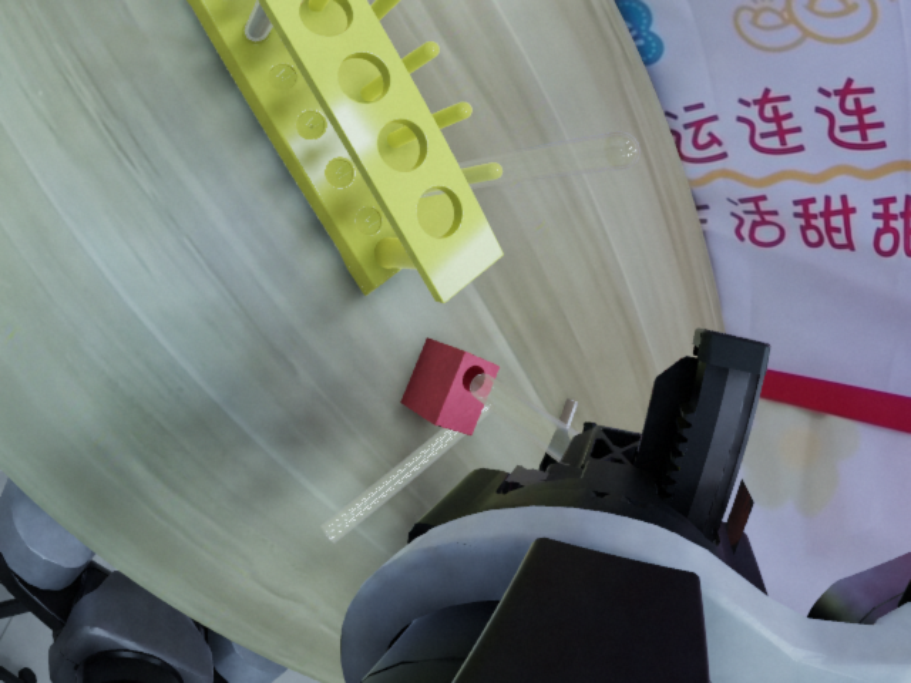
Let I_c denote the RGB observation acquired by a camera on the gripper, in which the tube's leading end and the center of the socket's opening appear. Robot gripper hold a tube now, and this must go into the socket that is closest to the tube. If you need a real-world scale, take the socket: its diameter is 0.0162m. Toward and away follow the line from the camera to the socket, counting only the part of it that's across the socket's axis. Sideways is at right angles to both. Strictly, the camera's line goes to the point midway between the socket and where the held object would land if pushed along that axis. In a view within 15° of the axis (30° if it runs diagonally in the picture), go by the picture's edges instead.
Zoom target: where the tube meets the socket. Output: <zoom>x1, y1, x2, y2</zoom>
<zoom>420, 300, 570, 450</zoom>
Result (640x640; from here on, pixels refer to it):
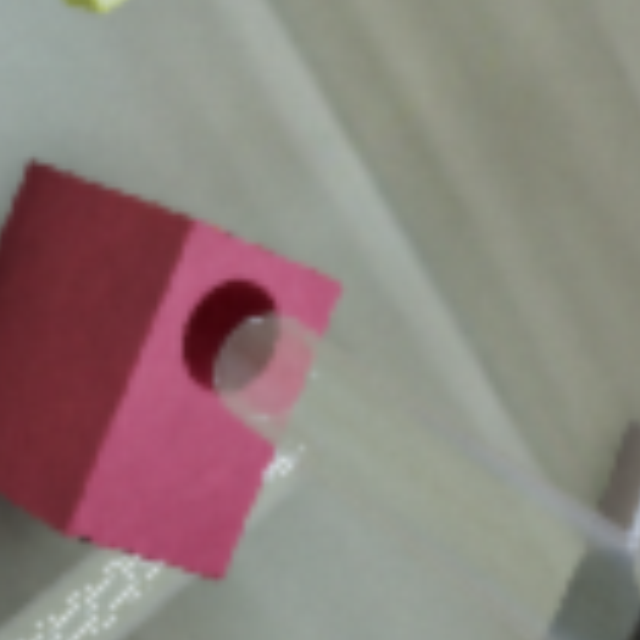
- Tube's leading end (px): (266, 368)
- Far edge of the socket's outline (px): (273, 355)
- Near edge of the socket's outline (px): (188, 317)
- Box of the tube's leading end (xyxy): [213, 313, 318, 422]
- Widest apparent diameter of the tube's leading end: 113 px
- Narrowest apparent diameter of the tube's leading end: 100 px
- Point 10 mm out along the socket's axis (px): (274, 355)
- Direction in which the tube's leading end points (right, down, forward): [-0.31, -0.17, 0.94]
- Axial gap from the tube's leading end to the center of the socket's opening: 11 mm
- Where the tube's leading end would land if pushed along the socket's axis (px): (221, 348)
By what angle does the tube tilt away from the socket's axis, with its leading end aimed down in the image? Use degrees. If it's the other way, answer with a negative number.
-5
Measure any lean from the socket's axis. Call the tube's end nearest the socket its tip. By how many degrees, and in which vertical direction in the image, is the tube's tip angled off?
5° up
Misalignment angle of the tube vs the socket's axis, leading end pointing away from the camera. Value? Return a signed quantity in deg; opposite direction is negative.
14
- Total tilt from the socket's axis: 15°
